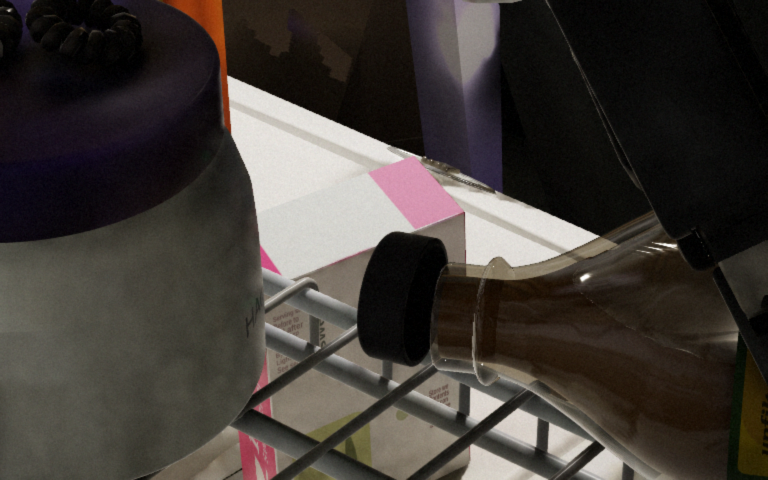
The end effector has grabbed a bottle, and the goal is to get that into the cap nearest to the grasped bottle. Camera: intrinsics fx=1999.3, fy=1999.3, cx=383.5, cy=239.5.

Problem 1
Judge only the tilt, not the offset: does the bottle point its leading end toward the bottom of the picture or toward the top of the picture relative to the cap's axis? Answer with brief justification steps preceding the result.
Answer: Leading end at (440, 315)
50 mm back along its center line: (660, 337)
If it were straight, that would be at (653, 359)
The difference has a component of 22.8 px toward the top of the picture
At about 4.54 px/mm, that's 22.8 / 4.54 = 5.0 mm
Its rear end leans asin(5.0 / 50) = 6° that way, so its leading end points toward the bottom of the picture
Answer: down

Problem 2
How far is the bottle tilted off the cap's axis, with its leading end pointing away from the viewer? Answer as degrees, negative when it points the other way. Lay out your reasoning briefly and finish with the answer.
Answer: If it were straight, the bottle would be seen about 72° from end-on
It's seen about 79° from end-on
Its rear end leans 79 - 72 = 7° away from the viewer, so its leading end points toward the viewer
Answer: -7
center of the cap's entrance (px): (425, 302)
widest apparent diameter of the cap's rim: 118 px
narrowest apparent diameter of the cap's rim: 37 px
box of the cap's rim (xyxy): [403, 244, 446, 360]
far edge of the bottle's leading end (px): (450, 318)
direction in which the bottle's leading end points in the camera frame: [-0.97, -0.09, 0.22]
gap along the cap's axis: 4.1 mm
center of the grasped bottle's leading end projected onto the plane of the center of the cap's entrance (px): (423, 312)
